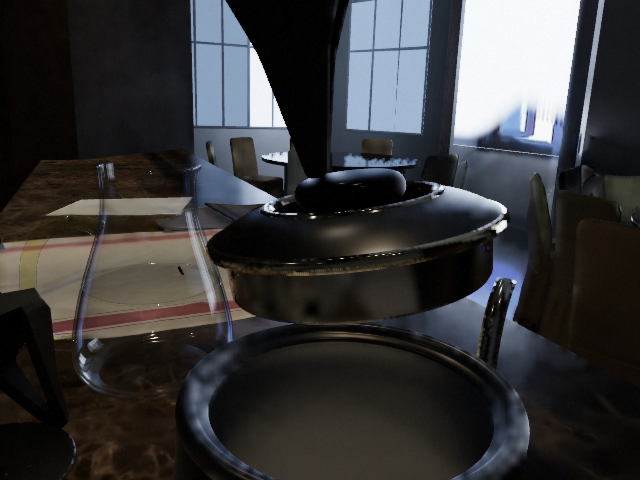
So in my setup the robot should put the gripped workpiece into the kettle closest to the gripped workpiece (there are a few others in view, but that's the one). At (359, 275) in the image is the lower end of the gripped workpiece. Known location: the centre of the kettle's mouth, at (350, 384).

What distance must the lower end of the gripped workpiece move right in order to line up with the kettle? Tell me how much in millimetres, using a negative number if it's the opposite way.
-1.1

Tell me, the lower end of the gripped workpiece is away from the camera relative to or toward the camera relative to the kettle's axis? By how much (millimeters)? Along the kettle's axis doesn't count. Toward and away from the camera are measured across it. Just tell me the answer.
9.2 mm away

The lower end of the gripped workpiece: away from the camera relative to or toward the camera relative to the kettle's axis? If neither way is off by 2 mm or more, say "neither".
Away

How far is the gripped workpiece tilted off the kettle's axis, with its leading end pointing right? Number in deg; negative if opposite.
9.0

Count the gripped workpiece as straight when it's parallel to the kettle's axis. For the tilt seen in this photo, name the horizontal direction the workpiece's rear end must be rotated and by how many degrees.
Right, 9.0°

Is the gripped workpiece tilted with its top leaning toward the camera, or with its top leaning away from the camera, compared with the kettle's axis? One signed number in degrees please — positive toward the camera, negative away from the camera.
-0.5

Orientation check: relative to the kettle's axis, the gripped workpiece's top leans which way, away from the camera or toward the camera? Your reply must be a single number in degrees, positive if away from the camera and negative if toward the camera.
0.5

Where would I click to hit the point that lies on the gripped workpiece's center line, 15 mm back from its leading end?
(353, 222)

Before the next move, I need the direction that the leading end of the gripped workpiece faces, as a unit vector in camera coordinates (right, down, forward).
[0.13, 0.97, 0.22]

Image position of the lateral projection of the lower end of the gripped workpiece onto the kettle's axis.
(355, 286)

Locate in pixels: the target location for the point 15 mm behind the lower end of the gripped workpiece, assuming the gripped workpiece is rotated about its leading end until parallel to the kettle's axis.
(362, 222)
